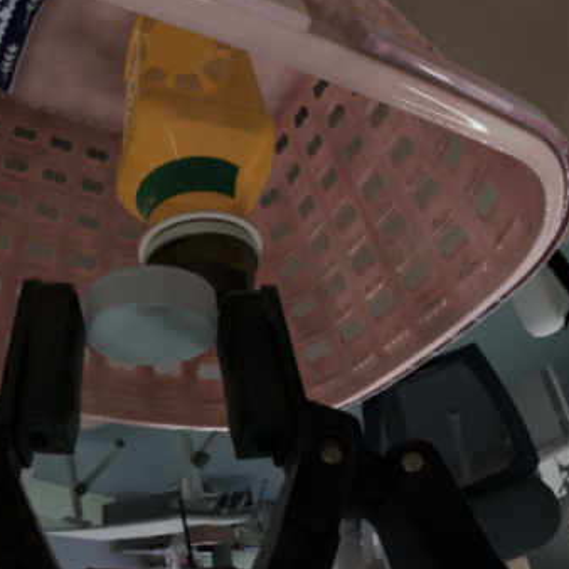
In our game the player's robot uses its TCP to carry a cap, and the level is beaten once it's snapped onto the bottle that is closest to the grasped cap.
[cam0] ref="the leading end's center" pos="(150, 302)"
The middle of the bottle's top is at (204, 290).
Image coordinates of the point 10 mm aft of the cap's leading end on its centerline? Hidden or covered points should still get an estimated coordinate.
(151, 330)
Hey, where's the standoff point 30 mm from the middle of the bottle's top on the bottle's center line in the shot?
(211, 374)
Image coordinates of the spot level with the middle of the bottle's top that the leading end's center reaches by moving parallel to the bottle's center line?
(150, 278)
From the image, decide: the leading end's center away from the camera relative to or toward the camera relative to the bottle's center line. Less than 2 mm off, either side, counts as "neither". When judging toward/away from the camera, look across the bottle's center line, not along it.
toward
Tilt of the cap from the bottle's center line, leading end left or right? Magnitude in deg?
left, 1°
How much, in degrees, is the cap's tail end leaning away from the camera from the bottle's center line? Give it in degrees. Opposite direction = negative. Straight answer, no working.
-1
